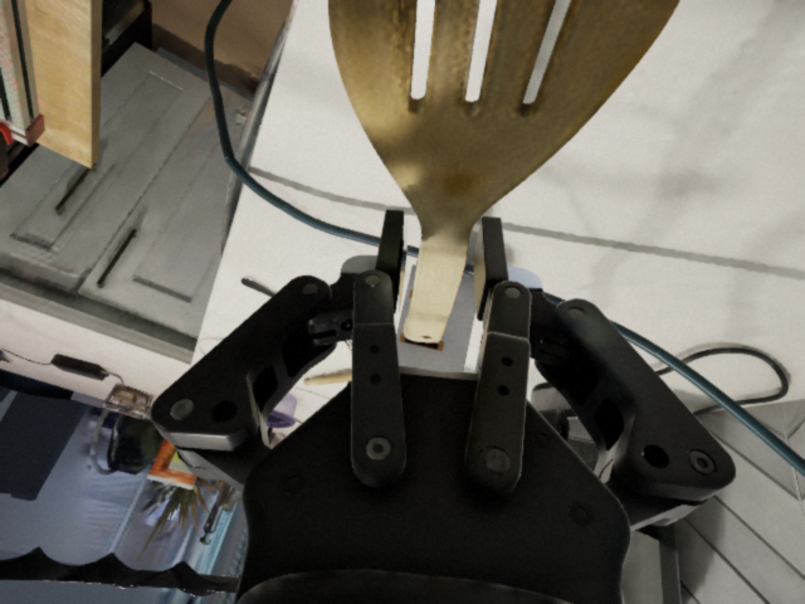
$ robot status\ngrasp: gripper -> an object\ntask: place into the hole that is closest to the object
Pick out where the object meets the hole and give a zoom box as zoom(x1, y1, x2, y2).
zoom(350, 260, 480, 390)
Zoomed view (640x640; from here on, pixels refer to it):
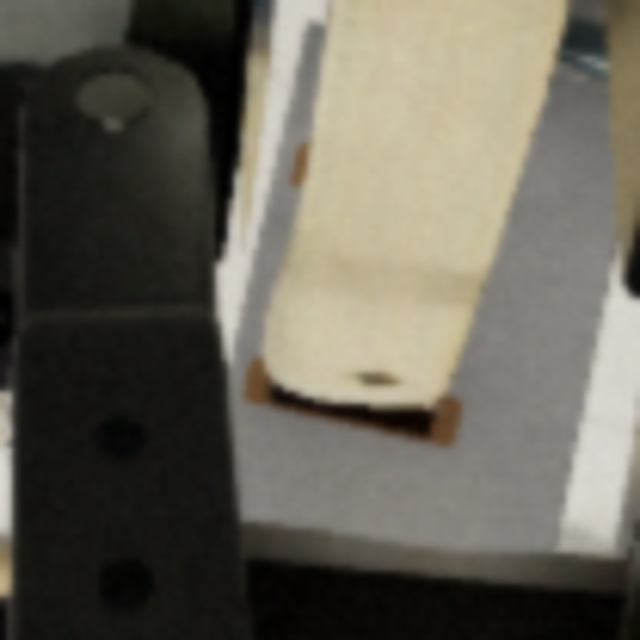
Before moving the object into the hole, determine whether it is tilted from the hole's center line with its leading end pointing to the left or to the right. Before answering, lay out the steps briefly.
Leading end at [354, 386]
50 mm back along its center line: [370, 298]
If it were straight, that would be at [354, 357]
The difference has a component of 15.9 px to the right
At about 7.45 px/mm, that's 15.9 / 7.45 = 2.1 mm
Its rear end leans asin(2.1 / 50) = 2° that way, so its leading end points to the left
Final answer: Left
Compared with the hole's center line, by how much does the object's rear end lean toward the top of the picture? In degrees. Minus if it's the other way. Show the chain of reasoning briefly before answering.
Leading end at [354, 386]
50 mm back along its center line: [370, 298]
If it were straight, that would be at [354, 357]
The difference has a component of 59.8 px toward the top of the picture
At about 7.49 px/mm, that's 59.8 / 7.49 = 8.0 mm
Its rear end leans asin(8.0 / 50) = 9° that way, so its leading end points toward the bottom of the picture
Final answer: 9
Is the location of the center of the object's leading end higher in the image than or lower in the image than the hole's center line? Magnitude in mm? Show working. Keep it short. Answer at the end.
Leading end at [354, 386], hole at [353, 396]
Gap along the axis ≈ 13.6 mm
Pushed straight in, it lands at [354, 392]
Its miss has a component of 4.1 px toward the top of the picture
Scale that way ≈ 6.19 px/mm
Offset = 4.1 / 6.19 = 0.7 mm
Final answer: 0.7 mm higher
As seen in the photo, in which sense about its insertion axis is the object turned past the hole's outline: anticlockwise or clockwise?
anticlockwise
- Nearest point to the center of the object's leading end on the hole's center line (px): [353, 390]
